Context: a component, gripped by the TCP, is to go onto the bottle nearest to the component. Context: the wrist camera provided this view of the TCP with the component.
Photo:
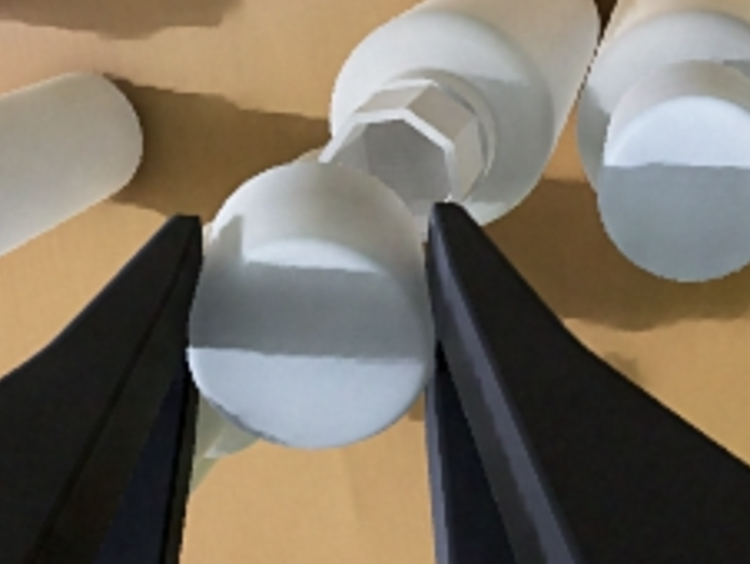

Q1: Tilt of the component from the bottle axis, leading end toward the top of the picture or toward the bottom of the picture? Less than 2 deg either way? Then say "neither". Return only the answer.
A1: up
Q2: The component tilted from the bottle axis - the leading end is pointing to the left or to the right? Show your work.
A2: Leading end at (315, 258)
20 mm back along its center line: (311, 341)
If it were straight, that would be at (249, 326)
The difference has a component of 58.3 px to the right
At about 9.48 px/mm, that's 58.3 / 9.48 = 6.1 mm
Its rear end leans asin(6.1 / 20) = 18° that way, so its leading end points to the left
Answer: left
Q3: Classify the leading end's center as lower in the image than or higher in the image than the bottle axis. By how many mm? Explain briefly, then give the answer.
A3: Leading end at (315, 258), bottle at (390, 178)
Gap along the axis ≈ 19.4 mm
Pushed straight on, it lands at (363, 207)
Its miss has a component of 31.8 px toward the bottom of the picture
Scale that way ≈ 7.02 px/mm
Offset = 31.8 / 7.02 = 4.5 mm
Answer: lower, 4.5 mm
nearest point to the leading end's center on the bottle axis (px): (344, 226)
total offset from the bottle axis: 5.8 mm
